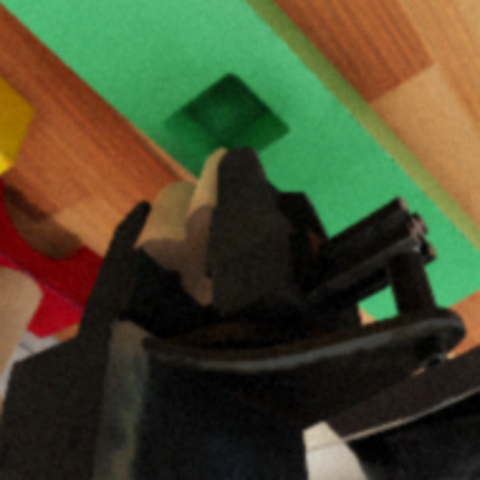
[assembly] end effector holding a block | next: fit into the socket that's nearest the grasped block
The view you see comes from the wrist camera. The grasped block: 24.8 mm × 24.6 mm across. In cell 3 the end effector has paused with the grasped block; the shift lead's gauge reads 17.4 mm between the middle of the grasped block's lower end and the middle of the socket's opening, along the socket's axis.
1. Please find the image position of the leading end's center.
(219, 201)
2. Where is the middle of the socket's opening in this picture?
(225, 127)
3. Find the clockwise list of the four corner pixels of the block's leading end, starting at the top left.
(154, 191), (224, 144), (286, 209), (215, 251)
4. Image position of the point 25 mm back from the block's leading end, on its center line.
(203, 260)
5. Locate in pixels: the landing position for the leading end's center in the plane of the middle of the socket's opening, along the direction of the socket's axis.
(219, 159)
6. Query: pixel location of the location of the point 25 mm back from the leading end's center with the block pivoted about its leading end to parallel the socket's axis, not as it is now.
(220, 273)
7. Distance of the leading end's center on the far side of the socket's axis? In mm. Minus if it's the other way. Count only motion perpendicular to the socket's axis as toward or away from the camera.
+11.5
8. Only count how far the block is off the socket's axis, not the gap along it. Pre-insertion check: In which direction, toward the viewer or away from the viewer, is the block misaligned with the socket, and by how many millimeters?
Away from the viewer, 11.5 mm
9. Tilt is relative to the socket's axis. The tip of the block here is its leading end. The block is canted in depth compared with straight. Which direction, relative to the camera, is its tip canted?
Away from the camera
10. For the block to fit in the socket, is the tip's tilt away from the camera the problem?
Yes
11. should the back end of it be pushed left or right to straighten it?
right
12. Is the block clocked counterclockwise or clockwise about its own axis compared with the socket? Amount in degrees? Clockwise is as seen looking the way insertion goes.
counterclockwise, 2°
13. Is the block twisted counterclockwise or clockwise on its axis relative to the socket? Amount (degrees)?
counterclockwise, 2°
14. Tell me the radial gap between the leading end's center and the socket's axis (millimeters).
11.7 mm
